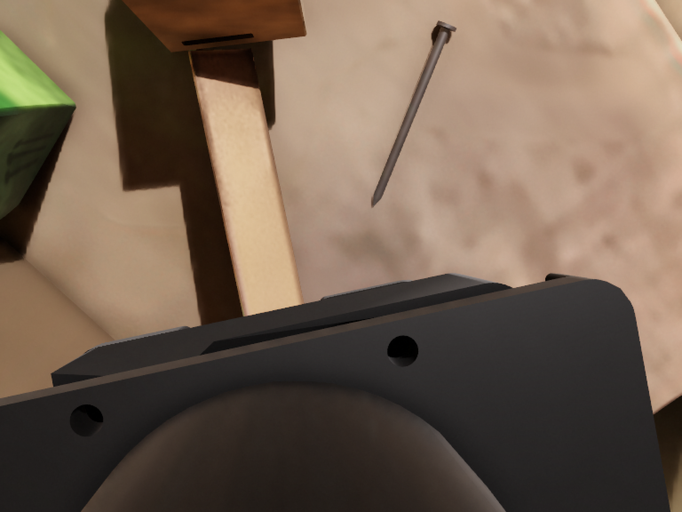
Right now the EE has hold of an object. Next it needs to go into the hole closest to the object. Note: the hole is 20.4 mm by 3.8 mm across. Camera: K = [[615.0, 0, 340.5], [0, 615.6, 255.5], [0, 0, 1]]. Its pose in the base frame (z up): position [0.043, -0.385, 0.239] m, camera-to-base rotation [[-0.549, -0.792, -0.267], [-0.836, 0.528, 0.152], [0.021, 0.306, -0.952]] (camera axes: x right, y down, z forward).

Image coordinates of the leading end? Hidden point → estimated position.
(220, 50)

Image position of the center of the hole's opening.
(217, 39)

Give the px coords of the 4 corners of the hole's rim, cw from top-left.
(180, 41), (252, 33), (254, 37), (184, 45)

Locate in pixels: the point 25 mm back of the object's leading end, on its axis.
(238, 136)

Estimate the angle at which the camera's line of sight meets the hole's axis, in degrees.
71

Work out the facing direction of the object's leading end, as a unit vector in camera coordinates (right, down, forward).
[-0.20, -0.98, -0.02]

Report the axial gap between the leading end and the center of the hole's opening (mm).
3

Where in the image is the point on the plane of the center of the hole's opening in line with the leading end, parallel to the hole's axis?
(219, 39)

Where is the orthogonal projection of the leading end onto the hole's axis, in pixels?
(219, 50)

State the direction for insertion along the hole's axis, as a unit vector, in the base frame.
[0.86, -0.43, -0.28]

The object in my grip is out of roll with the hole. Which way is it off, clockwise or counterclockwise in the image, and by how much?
Clockwise, by 29°.

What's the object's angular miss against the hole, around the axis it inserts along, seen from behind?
29 degrees clockwise

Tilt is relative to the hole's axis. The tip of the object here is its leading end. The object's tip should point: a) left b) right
b

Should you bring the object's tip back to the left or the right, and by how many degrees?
The right, 5°

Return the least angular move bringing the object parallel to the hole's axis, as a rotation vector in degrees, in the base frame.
[-1, 0, -5]

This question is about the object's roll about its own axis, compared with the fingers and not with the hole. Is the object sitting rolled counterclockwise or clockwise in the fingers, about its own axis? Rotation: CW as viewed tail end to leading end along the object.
clockwise

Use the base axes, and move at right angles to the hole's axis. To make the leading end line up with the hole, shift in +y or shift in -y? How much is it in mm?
0 mm

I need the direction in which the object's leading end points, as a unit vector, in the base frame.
[0.89, -0.35, -0.28]
